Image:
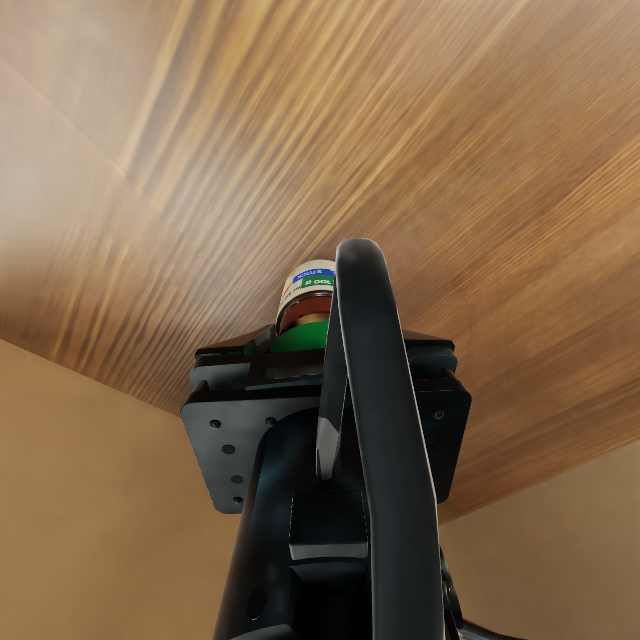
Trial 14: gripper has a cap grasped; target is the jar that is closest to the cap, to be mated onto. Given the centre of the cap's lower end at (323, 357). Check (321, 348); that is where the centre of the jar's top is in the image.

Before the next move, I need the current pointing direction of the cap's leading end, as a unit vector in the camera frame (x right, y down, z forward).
[-0.02, -0.72, 0.69]

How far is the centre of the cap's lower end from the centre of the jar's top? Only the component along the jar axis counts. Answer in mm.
9.5 mm

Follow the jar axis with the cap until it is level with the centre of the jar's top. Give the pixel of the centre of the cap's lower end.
(323, 347)

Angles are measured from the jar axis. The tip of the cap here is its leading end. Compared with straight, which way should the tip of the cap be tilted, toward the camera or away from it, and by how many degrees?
Away from the camera, 13°

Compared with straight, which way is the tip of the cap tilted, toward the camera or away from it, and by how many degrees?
Toward the camera, 13°

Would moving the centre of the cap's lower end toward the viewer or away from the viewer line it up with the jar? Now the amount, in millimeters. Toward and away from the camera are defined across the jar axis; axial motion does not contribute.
away, 0.5 mm
